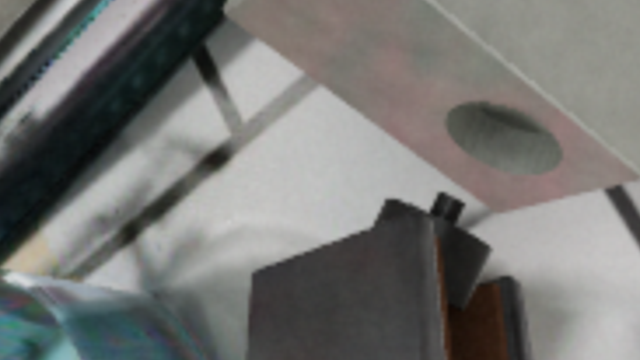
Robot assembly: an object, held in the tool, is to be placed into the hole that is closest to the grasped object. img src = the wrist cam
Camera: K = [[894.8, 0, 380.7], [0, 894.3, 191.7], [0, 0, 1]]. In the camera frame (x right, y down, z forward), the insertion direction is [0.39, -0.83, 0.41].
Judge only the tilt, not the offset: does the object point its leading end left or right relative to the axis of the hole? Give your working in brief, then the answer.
Leading end at [451, 198]
10 mm back along its center line: [419, 264]
If it were straight, that would be at [424, 261]
The difference has a component of 4.3 px left
At about 7.55 px/mm, that's 4.3 / 7.55 = 0.6 mm
Its rear end leans asin(0.6 / 10) = 3° that way, so its leading end points right
Answer: Right
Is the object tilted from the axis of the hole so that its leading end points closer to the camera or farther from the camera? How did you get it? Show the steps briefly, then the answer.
If it were straight, the object would be seen about 64° from end-on
It's seen about 82° from end-on
Its rear end leans 82 - 64 = 18° farther from the camera, so its leading end points closer to the camera
Answer: Closer
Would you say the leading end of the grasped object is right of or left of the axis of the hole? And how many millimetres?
Left, 3.4 mm
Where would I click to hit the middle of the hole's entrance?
[502, 140]
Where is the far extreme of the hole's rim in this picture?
[490, 166]
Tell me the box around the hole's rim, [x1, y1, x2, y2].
[445, 101, 561, 175]
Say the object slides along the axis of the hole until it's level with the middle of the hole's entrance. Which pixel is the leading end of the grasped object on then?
[483, 123]
